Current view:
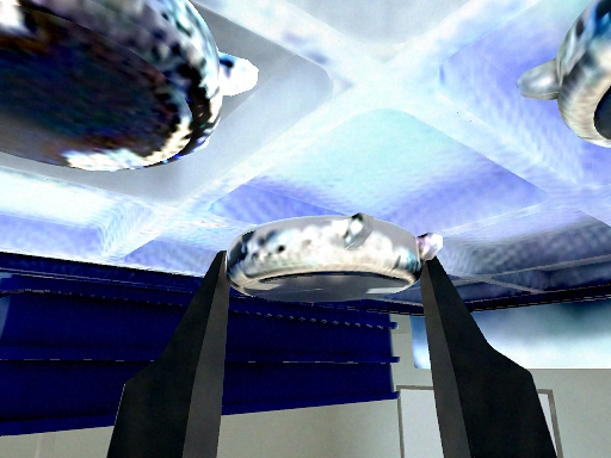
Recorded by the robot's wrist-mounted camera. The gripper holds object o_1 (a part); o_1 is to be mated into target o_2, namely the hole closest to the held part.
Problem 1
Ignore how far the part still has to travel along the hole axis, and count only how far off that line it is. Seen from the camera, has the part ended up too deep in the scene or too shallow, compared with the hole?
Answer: Too deep

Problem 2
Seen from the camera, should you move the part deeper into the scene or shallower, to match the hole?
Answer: Shallower

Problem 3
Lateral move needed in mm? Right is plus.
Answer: 12.1 mm
